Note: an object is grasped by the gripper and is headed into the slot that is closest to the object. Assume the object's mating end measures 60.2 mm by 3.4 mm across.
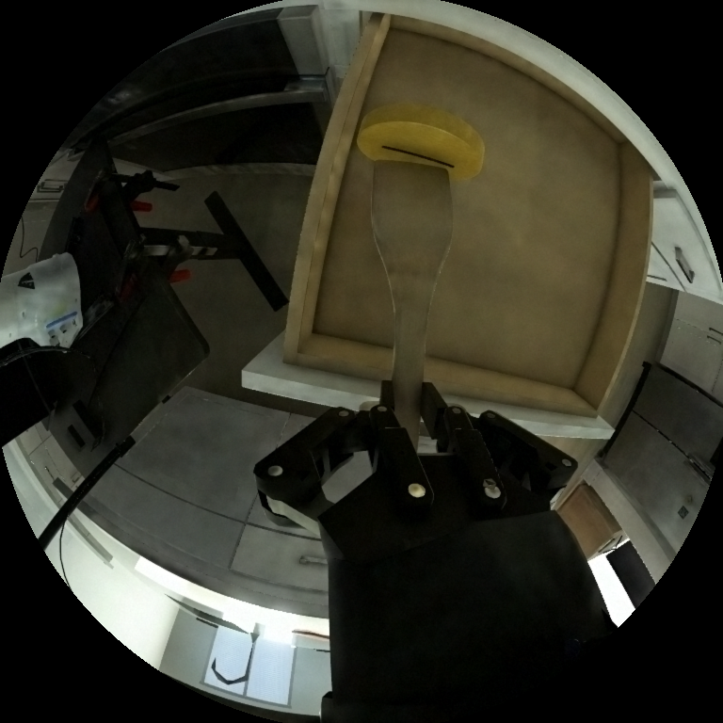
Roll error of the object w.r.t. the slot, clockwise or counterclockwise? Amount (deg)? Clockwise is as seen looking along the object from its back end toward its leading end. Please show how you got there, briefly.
Across its leading end, its midline runs from (377, 159) to (444, 168)
Matched to the slot, that would run from (377, 158) to (444, 168)
So it's rolled about 2° counterclockwise
Answer: 2° counterclockwise
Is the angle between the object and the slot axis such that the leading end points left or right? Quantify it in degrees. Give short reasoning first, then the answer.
Leading end at (411, 162)
50 mm back along its center line: (413, 212)
If it were straight, that would be at (399, 217)
The difference has a component of 12.1 px right
At about 1.33 px/mm, that's 12.1 / 1.33 = 9.1 mm
Its back end leans asin(9.1 / 50) = 10° that way, so its leading end points left
Answer: 10° left
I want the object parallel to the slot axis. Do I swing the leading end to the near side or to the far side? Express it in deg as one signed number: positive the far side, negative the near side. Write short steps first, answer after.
If it were straight, the object would be seen about 65° from end-on
It's seen about 49° from end-on
Its back end leans 65 - 49 = 16° to the near side, so its leading end points to the far side
Answer: -16
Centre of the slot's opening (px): (418, 155)
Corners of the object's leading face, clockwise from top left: (377, 158), (445, 167), (444, 169), (377, 160)
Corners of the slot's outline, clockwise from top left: (381, 145), (455, 166), (453, 168), (381, 147)
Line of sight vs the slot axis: 64°
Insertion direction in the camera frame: [0.21, -0.91, -0.37]
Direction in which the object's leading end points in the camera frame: [0.05, -1.00, -0.08]
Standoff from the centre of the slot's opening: 9.8 mm
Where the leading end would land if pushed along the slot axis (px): (414, 153)
